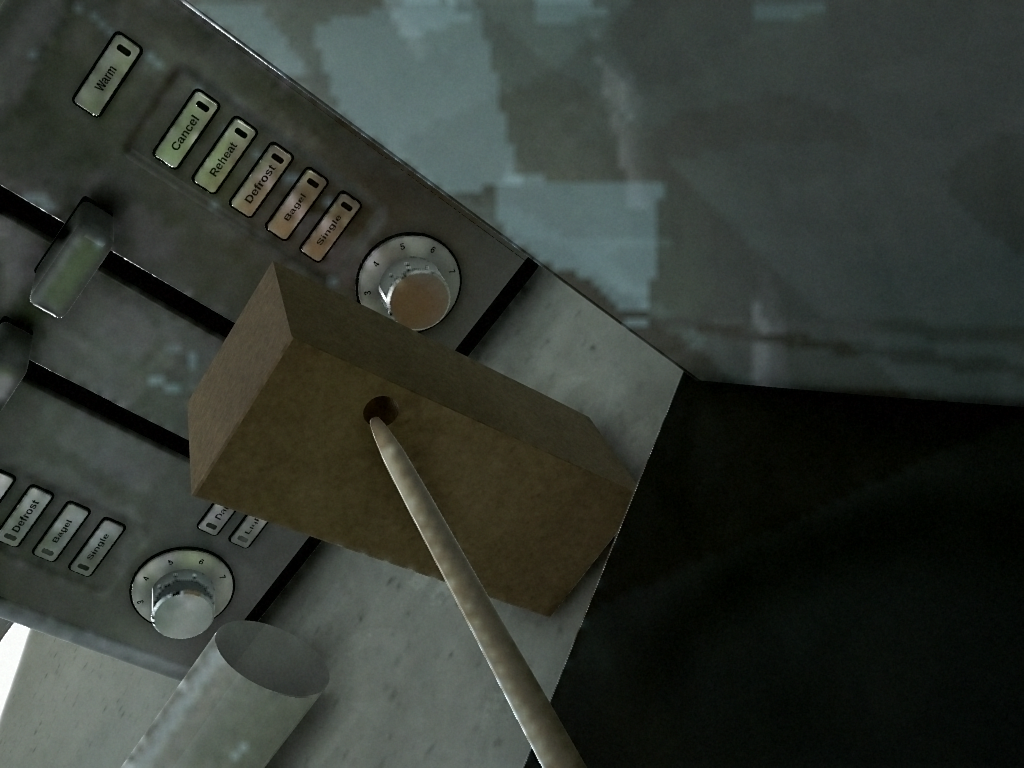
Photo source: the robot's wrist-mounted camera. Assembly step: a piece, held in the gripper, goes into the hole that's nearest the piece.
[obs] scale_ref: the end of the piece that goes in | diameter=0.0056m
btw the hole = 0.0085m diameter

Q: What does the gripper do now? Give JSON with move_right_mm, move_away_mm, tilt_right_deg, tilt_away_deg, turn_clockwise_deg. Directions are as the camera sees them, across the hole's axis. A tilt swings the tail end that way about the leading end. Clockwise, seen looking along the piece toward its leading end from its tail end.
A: {"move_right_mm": 2.2, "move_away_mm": -0.7, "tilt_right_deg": -6, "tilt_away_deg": -6, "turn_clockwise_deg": 0}
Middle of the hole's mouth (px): (381, 411)
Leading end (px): (374, 419)
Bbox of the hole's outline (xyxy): [363, 396, 398, 427]
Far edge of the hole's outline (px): (386, 425)
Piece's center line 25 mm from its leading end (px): (409, 483)
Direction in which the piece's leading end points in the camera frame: [-0.41, -0.53, 0.74]
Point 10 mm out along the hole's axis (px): (389, 433)
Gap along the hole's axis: 1.2 mm
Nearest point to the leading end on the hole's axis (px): (382, 414)
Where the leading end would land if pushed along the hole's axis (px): (373, 417)
